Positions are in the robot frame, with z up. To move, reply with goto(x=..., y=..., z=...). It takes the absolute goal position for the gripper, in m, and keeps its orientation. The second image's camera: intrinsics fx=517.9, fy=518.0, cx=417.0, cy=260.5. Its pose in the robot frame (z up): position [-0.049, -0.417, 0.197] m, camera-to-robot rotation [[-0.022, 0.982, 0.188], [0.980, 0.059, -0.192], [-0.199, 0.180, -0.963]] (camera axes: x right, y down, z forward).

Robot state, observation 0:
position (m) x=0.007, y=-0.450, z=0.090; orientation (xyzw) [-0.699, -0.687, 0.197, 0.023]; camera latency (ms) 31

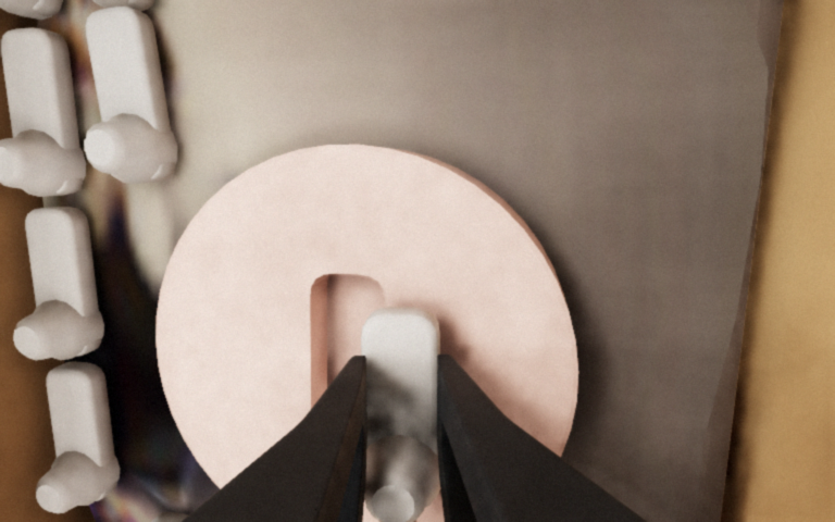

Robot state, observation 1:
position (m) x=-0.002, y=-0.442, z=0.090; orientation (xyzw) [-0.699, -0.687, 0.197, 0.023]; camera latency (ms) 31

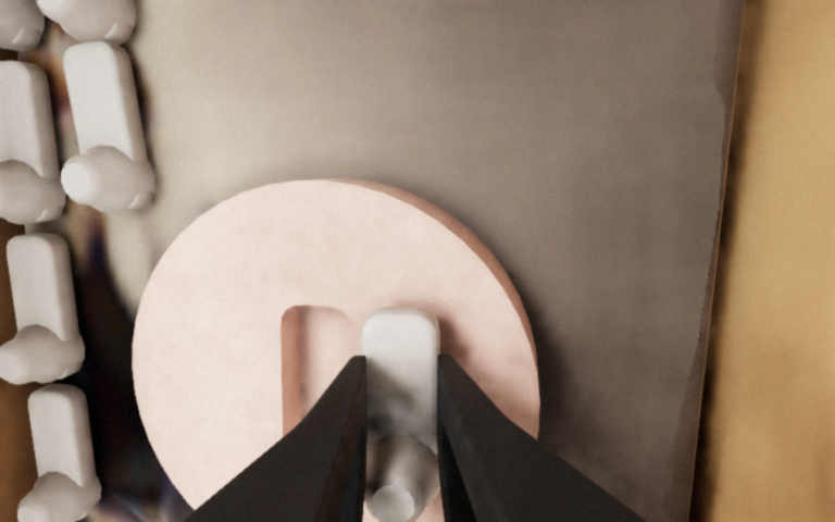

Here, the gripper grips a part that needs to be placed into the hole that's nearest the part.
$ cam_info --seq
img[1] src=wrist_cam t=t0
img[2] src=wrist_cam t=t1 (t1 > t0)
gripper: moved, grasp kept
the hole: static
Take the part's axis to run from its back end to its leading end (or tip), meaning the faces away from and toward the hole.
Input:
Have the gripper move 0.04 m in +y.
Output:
goto(x=-0.002, y=-0.402, z=0.090)
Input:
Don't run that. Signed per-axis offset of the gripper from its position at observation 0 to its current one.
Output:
x=-0.009, y=0.008, z=0.000
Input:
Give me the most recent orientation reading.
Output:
[-0.699, -0.687, 0.197, 0.023]
